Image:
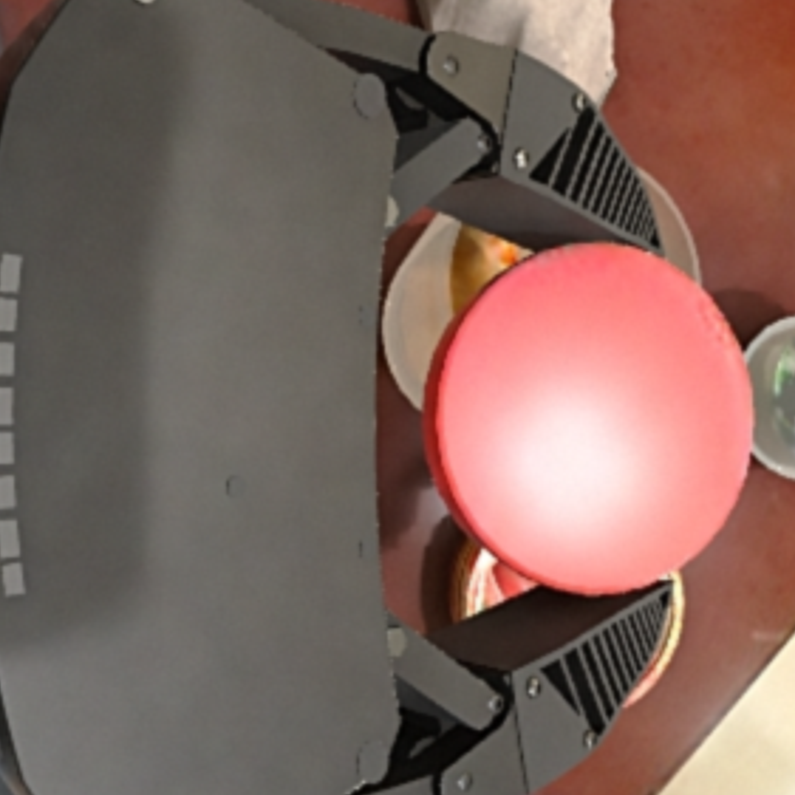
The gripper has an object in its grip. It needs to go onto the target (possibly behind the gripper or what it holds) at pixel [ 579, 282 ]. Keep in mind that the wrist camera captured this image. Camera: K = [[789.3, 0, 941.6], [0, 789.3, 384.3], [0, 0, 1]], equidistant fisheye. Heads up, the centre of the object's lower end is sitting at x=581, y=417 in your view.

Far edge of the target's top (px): x=699, y=261
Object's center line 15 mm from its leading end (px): x=606, y=418
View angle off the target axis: 21.7°
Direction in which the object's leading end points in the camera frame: [-0.72, 0.03, 0.69]
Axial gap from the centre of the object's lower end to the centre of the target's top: 4.6 mm
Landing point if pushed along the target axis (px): x=575, y=417
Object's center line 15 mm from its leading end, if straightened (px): x=606, y=417
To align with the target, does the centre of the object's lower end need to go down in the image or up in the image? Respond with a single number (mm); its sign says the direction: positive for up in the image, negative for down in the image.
29.4
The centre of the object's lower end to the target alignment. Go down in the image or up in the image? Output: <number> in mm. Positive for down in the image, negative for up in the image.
-29.4
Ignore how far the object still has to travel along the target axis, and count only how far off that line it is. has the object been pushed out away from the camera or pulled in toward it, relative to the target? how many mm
pulled in toward the camera, 7.9 mm
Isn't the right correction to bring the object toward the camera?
No
